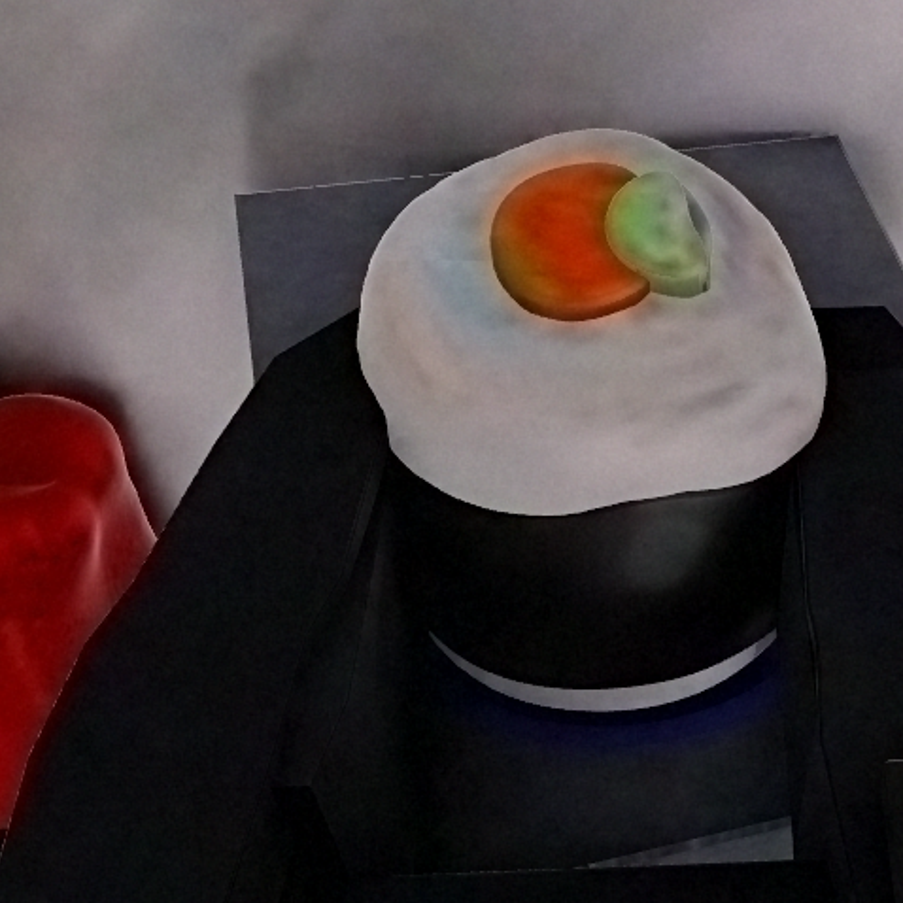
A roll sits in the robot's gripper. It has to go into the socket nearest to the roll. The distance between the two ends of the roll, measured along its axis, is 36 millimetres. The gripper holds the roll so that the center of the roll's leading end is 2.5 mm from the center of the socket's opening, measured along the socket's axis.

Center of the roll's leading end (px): (607, 542)
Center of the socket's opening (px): (604, 537)
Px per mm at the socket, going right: 11.3
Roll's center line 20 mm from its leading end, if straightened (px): (633, 402)
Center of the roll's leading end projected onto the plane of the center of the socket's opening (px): (604, 558)
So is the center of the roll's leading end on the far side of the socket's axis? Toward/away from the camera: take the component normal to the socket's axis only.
No
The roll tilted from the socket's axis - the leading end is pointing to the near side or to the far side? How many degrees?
1° to the near side
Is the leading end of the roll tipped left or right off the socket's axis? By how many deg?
8° right
